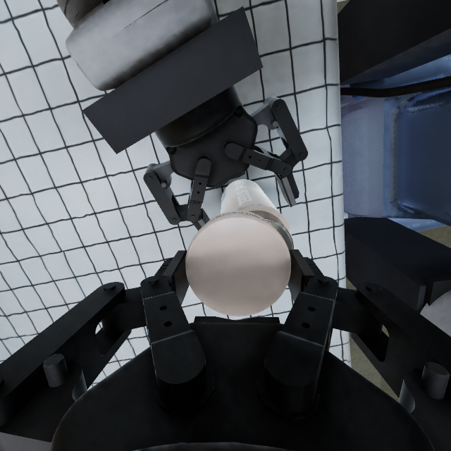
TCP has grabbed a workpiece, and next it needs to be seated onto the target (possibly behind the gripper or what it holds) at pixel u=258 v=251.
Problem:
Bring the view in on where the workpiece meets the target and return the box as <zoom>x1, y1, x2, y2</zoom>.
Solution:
<zoom>170, 140, 350, 320</zoom>
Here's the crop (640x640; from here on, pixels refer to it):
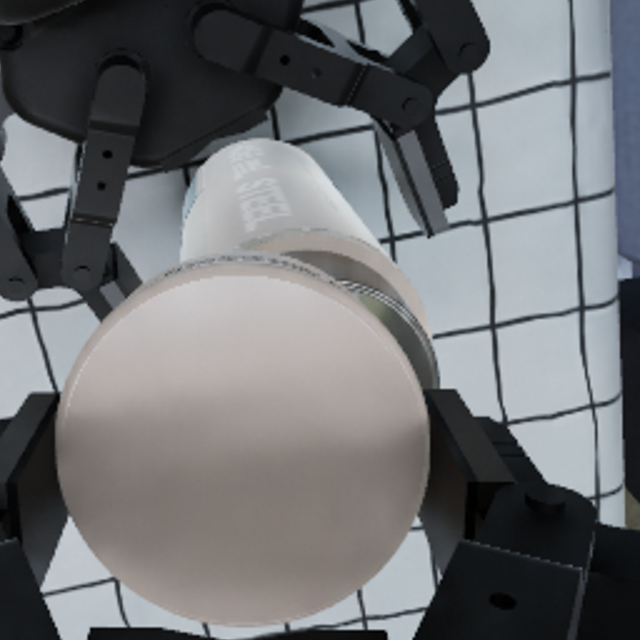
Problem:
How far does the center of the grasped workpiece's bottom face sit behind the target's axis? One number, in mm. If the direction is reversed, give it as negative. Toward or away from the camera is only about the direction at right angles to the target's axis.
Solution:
-8.6
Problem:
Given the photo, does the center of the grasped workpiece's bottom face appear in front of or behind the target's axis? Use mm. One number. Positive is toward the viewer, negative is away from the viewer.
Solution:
8.6
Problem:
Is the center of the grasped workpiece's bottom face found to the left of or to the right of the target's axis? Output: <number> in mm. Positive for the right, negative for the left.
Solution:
-15.3
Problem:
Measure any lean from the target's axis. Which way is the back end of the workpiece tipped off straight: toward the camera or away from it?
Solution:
The back end is tipped toward the camera.
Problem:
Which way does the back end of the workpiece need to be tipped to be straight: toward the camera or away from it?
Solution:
The back end needs to be tipped away from the camera.
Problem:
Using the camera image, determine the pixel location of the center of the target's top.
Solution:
(314, 397)
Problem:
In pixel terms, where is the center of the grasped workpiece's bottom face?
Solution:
(241, 409)
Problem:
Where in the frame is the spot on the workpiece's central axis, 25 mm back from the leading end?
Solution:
(240, 449)
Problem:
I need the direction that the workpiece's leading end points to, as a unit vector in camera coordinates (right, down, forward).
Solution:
[0.06, -0.14, 0.99]
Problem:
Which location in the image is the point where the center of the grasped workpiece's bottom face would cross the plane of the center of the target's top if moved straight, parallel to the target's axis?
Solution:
(237, 376)
